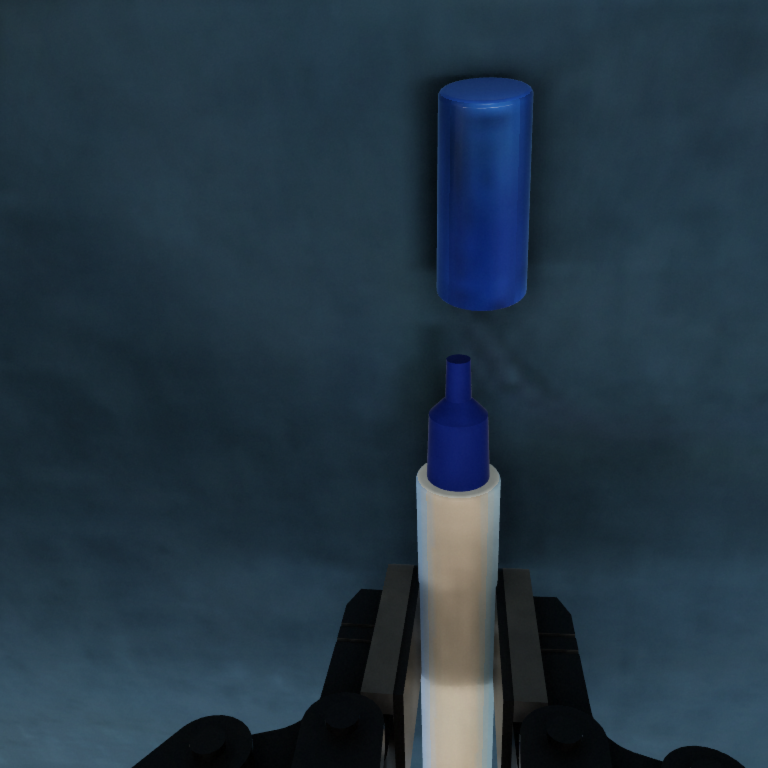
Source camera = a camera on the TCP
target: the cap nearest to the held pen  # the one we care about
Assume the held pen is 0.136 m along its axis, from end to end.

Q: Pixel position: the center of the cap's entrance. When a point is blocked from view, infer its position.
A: (481, 288)
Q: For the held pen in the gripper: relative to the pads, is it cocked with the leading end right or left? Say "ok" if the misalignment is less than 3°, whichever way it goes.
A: ok
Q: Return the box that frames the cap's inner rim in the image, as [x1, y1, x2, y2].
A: [440, 269, 523, 309]
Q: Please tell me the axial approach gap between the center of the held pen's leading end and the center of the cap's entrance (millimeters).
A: 10.8
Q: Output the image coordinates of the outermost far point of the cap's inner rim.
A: (481, 269)
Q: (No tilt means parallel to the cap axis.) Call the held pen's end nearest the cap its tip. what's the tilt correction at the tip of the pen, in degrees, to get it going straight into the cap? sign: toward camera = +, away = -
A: +11°
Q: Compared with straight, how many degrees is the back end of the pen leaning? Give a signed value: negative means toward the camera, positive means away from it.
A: -11°
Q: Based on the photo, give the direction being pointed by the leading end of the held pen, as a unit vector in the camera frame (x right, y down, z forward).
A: [-0.04, -0.91, -0.41]
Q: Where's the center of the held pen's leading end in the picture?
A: (458, 358)
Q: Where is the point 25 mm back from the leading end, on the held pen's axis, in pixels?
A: (458, 489)
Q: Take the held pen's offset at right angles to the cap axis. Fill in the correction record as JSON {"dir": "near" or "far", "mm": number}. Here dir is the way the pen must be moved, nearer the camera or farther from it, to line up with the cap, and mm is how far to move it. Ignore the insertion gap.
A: {"dir": "far", "mm": 3.9}
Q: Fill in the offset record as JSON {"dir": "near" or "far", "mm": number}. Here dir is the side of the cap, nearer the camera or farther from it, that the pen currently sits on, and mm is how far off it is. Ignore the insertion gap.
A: {"dir": "near", "mm": 3.9}
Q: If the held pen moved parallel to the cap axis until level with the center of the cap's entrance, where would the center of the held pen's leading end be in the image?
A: (458, 301)
